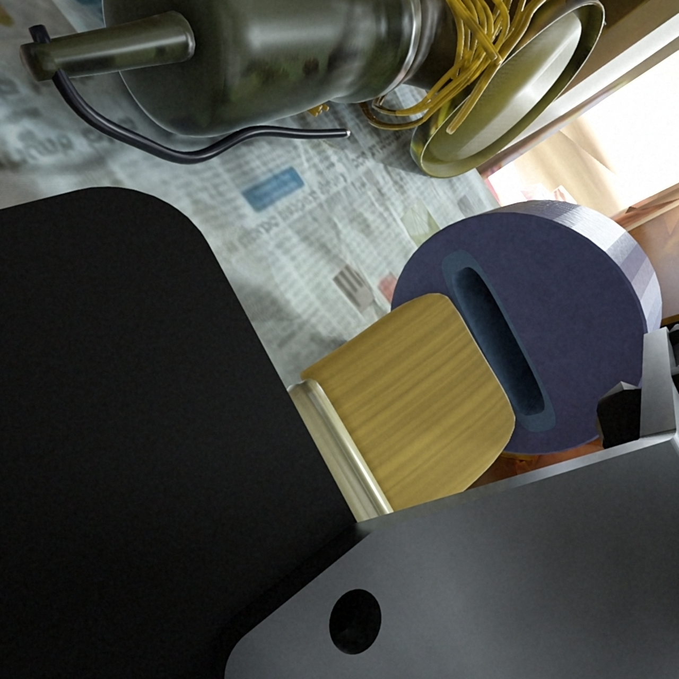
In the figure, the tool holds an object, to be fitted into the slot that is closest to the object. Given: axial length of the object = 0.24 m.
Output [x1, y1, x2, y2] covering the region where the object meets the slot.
[310, 170, 610, 470]
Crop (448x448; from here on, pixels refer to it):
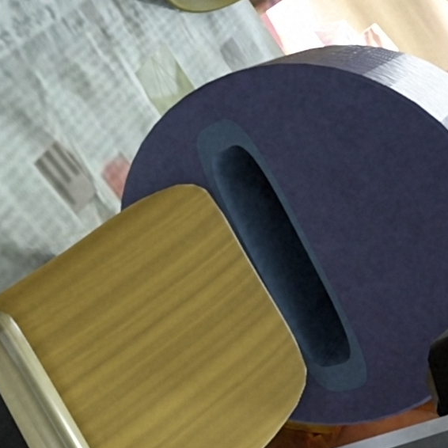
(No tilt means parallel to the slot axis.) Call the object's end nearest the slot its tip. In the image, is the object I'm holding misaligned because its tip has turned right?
Yes
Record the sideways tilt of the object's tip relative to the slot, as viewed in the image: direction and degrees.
Right, 15°
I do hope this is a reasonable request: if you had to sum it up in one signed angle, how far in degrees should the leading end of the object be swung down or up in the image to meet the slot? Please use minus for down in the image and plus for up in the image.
-14°
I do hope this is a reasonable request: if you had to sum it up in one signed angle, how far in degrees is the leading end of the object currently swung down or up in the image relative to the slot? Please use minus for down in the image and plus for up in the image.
+14°
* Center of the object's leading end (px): (257, 277)
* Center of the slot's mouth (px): (279, 257)
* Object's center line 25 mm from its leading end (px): (184, 332)
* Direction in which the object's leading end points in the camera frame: [0.77, -0.46, 0.43]
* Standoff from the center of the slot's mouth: 0.014 m
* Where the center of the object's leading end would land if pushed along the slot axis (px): (279, 257)
